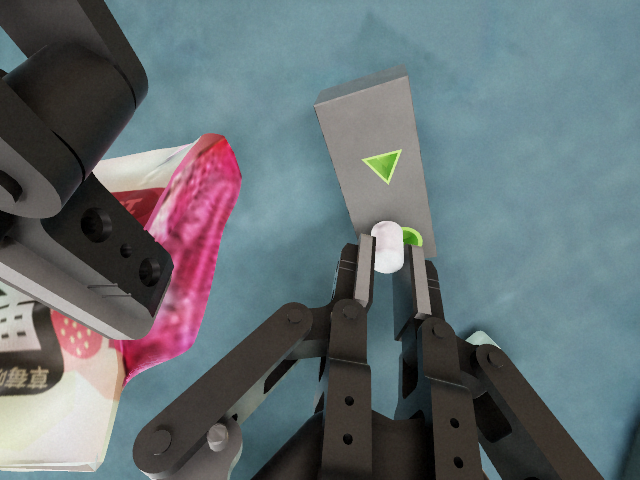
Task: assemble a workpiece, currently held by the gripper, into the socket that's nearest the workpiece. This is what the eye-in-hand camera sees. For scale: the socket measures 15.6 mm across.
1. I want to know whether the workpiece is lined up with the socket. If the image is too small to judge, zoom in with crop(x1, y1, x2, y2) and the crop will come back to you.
crop(340, 180, 450, 290)
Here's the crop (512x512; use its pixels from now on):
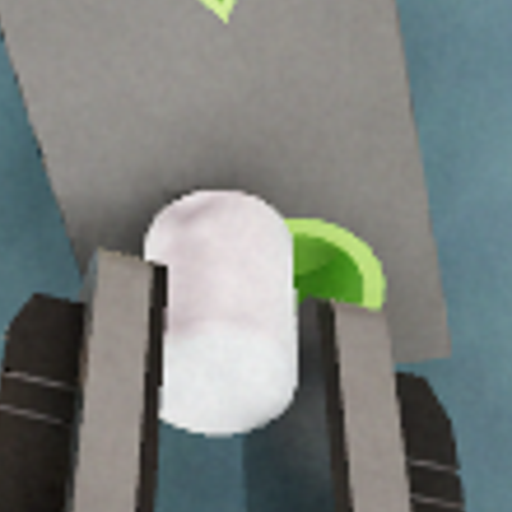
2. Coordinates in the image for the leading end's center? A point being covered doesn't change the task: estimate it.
(218, 240)
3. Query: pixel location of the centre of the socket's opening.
(288, 292)
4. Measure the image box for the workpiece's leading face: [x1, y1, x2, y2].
[146, 184, 291, 293]
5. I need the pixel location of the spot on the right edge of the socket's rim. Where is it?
(364, 287)
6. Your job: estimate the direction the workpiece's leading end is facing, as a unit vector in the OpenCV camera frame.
[0.16, -0.67, 0.73]
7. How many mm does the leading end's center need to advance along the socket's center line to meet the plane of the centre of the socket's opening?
2.0 mm
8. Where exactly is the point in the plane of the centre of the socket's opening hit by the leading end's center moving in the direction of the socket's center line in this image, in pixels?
(217, 229)
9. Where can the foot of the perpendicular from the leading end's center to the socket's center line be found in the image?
(289, 304)
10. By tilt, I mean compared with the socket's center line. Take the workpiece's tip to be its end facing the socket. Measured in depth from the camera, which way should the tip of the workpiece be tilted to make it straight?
Away from the camera
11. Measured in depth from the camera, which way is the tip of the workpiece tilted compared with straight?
Toward the camera
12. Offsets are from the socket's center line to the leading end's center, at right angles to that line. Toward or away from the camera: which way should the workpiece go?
Away from the camera
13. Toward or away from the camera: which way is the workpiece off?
Toward the camera
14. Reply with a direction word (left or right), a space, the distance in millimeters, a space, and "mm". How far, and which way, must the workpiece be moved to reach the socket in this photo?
right 6.8 mm
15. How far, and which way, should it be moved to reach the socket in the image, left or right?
6.8 mm right
